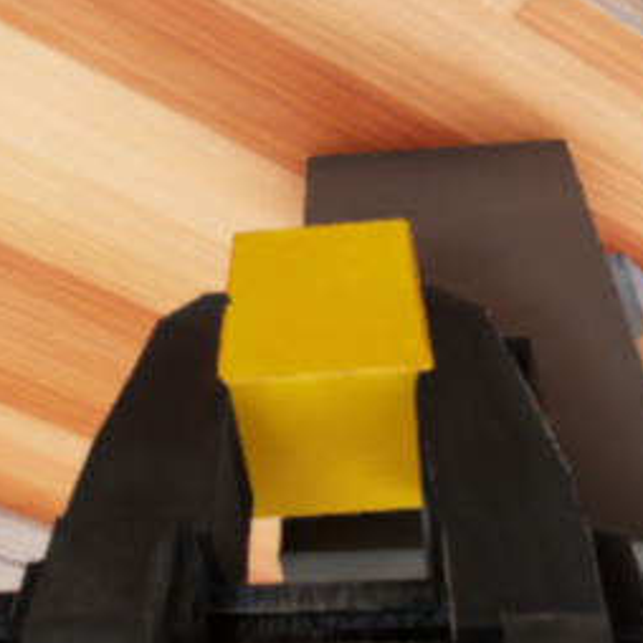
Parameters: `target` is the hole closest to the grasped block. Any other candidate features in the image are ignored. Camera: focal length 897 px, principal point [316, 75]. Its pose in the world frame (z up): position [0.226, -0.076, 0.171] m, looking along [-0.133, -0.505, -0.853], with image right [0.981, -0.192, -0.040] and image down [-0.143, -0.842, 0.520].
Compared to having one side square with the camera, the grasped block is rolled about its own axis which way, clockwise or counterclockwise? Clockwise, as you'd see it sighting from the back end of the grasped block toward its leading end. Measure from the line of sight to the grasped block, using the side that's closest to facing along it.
Clockwise
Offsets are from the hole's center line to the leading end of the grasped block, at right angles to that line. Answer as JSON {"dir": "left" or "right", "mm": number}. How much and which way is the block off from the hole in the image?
{"dir": "left", "mm": 19}
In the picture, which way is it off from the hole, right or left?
left
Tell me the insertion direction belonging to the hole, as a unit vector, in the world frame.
[-0.08, -1.00, 0.00]
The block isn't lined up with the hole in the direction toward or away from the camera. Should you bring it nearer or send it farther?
Farther
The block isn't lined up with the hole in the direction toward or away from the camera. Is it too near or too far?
Too near
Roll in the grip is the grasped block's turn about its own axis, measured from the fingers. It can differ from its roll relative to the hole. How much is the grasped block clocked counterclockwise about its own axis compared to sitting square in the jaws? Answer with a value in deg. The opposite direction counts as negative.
+2.0
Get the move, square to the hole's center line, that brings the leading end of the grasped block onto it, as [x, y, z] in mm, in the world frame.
[18.7, -1.5, -5.2]
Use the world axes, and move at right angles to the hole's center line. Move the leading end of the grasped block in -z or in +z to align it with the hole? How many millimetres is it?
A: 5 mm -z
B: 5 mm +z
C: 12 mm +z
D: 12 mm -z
A
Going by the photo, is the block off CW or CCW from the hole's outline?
It's off 2.5° CCW.
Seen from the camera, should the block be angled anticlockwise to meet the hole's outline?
No
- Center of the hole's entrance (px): [458, 412]
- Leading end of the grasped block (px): [340, 427]
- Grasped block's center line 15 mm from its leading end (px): [331, 361]
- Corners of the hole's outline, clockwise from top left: [369, 345], [531, 336], [566, 495], [372, 501]
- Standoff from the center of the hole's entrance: 4 mm
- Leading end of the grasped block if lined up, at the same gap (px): [457, 395]
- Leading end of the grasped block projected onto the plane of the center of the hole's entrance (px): [343, 444]
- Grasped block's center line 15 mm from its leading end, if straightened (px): [330, 362]
